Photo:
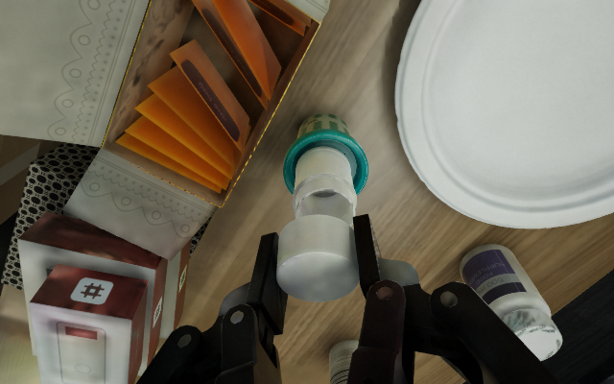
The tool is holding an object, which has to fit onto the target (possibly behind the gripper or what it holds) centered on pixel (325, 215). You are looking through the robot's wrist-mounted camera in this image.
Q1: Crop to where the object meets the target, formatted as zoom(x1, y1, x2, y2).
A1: zoom(210, 110, 420, 320)
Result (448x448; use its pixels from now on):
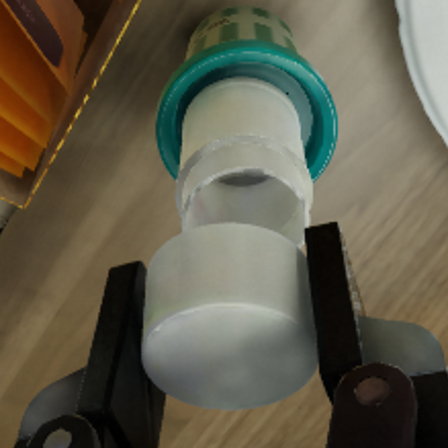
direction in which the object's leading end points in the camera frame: [0.01, -0.67, 0.74]
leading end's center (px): [229, 280]
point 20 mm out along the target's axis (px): [246, 277]
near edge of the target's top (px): [244, 167]
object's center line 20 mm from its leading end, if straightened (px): [228, 349]
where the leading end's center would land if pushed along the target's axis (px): [229, 204]
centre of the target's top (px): [245, 224]

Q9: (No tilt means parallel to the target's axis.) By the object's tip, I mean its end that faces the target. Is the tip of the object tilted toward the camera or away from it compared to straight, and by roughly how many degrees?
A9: Toward the camera, 12°

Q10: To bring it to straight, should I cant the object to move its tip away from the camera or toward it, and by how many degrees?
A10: Tip away from the camera, 12°
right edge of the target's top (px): [310, 223]

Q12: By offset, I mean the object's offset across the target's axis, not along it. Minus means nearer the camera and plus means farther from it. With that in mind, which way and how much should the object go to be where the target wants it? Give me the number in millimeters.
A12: +5.3 mm

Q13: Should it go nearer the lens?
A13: No
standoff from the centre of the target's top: 27.6 mm
